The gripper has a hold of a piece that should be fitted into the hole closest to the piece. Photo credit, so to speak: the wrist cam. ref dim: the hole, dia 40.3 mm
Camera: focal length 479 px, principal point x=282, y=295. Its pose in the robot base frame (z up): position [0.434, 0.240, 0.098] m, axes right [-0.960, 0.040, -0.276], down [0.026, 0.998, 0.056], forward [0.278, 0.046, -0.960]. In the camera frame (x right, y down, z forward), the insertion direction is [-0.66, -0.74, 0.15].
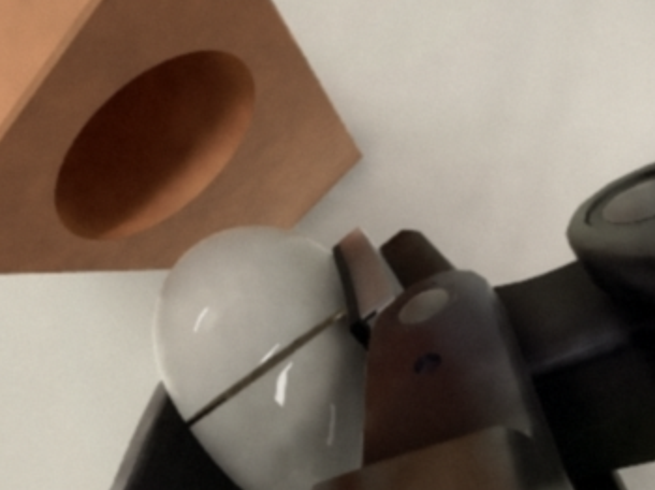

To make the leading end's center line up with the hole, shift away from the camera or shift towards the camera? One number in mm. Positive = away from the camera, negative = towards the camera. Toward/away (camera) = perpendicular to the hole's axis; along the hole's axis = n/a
-10
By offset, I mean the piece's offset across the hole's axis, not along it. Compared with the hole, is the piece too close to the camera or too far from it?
Too far
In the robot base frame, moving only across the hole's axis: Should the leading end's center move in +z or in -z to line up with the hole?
+z
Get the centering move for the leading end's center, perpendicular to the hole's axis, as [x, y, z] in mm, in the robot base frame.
[-6.5, -5.7, 8.2]
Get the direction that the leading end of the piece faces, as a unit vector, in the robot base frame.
[0.57, -0.82, 0.02]
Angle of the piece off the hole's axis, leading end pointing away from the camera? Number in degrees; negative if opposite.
-3
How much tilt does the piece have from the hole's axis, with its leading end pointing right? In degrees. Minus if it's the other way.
+6
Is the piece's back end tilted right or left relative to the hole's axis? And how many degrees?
Left, 6°
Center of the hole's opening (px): x=165, y=157
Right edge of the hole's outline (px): x=253, y=80
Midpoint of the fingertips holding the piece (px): x=284, y=334
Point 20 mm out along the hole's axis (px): x=241, y=241
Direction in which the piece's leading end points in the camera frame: [-0.59, -0.80, 0.10]
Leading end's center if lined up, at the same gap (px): x=211, y=208
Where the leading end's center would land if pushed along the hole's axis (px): x=158, y=200
